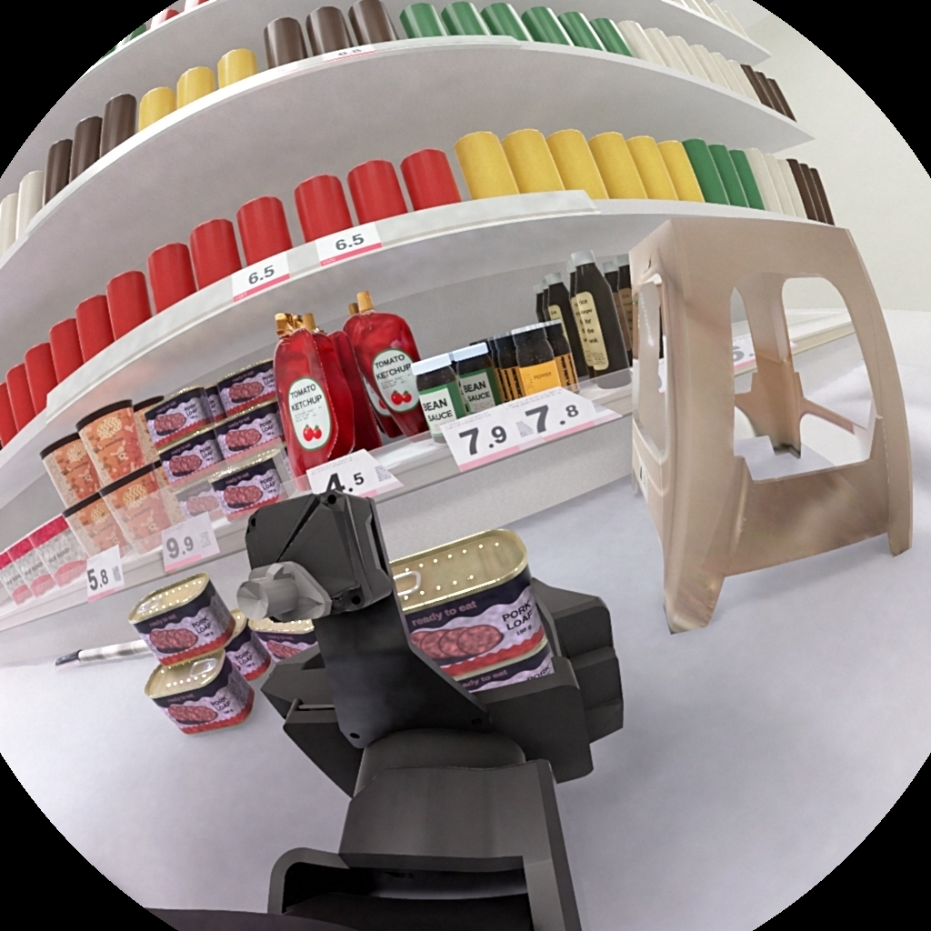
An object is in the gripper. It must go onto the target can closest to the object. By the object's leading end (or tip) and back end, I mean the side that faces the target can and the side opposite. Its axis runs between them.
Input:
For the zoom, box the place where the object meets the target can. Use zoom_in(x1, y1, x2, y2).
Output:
zoom_in(330, 500, 630, 800)
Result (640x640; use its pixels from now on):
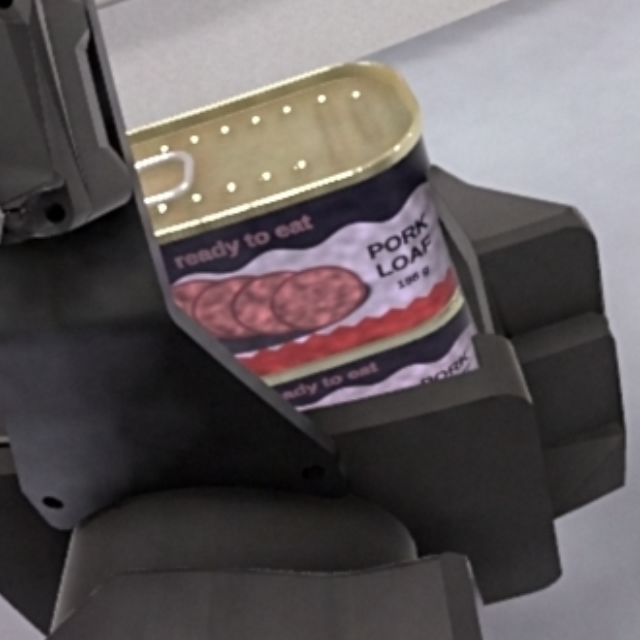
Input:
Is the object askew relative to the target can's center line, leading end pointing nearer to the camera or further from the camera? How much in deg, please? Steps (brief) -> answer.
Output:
Leading end at [294, 310]
50 mm back along its center line: [237, 177]
If it were straight, that would be at [240, 179]
The difference has a component of 3.5 px further from the camera
At about 2.08 px/mm, that's 3.5 / 2.08 = 1.7 mm
Its back end leans asin(1.7 / 50) = 2° that way, so its leading end points nearer to the camera
Final answer: 2 degrees nearer
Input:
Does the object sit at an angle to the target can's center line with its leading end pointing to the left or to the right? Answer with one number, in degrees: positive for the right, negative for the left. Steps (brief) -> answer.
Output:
Leading end at [294, 310]
50 mm back along its center line: [237, 177]
If it were straight, that would be at [240, 179]
The difference has a component of 1.9 px to the left
At about 3.85 px/mm, that's 1.9 / 3.85 = 0.5 mm
Its back end leans asin(0.5 / 50) = 1° that way, so its leading end points to the right
Final answer: 1
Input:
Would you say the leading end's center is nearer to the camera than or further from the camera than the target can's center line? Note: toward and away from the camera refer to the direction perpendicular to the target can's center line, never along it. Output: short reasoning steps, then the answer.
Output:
Leading end at [294, 310], target can at [298, 298]
Gap along the axis ≈ 1.9 mm
Pushed straight on, it lands at [296, 314]
Its miss has a component of 14.0 px nearer to the camera
Scale that way ≈ 2.24 px/mm
Offset = 14.0 / 2.24 = 6.2 mm
Final answer: nearer
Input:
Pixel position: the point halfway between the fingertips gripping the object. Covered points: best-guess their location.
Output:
[257, 231]
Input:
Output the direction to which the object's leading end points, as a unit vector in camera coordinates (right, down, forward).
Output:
[0.30, 0.92, 0.26]
